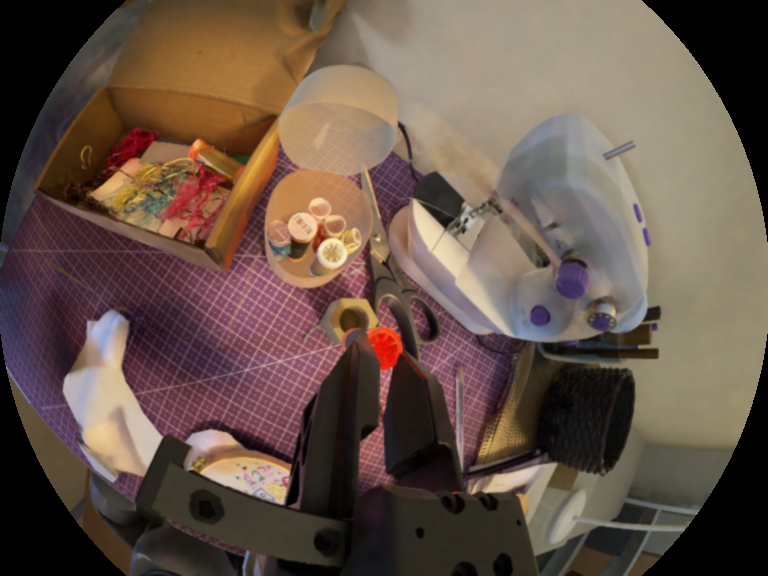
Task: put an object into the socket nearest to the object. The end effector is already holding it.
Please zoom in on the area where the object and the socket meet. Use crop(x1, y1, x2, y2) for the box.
crop(290, 260, 440, 410)
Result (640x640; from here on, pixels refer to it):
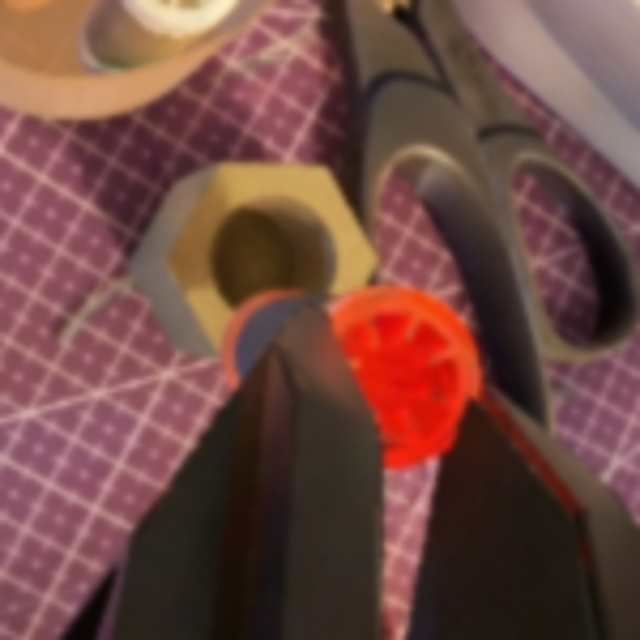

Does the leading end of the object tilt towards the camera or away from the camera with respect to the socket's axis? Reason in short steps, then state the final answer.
Leading end at (282, 353)
50 mm back along its center line: (380, 375)
If it were straight, that would be at (424, 371)
The difference has a component of 43.9 px towards the camera
At about 8.73 px/mm, that's 43.9 / 8.73 = 5.0 mm
Its tail end leans asin(5.0 / 50) = 6° that way, so its leading end points away from the camera
Answer: away

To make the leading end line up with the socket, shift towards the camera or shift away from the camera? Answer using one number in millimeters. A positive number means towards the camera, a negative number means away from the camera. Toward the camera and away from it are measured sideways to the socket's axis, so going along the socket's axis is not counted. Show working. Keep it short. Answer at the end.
Leading end at (282, 353), socket at (274, 260)
Gap along the axis ≈ 21.8 mm
Pushed straight in, it lands at (242, 348)
Its miss has a component of 32.3 px towards the camera
Scale that way ≈ 5.78 px/mm
Offset = 32.3 / 5.78 = 5.6 mm
Answer: -5.6

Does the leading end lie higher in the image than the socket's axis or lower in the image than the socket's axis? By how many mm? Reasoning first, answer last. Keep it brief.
Leading end at (282, 353), socket at (274, 260)
Gap along the axis ≈ 21.8 mm
Pushed straight in, it lands at (242, 348)
Its miss has a component of 87.6 px down in the image
Scale that way ≈ 6.01 px/mm
Offset = 87.6 / 6.01 = 14.6 mm
Answer: 14.6 mm lower

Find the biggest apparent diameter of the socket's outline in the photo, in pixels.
133

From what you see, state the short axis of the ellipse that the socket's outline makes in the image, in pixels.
126

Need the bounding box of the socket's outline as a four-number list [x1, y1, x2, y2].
[210, 194, 337, 327]

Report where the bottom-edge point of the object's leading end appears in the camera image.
(283, 416)

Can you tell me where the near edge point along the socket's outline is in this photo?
(210, 259)

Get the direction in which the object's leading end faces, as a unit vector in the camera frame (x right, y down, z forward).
[-0.30, 0.15, 0.94]
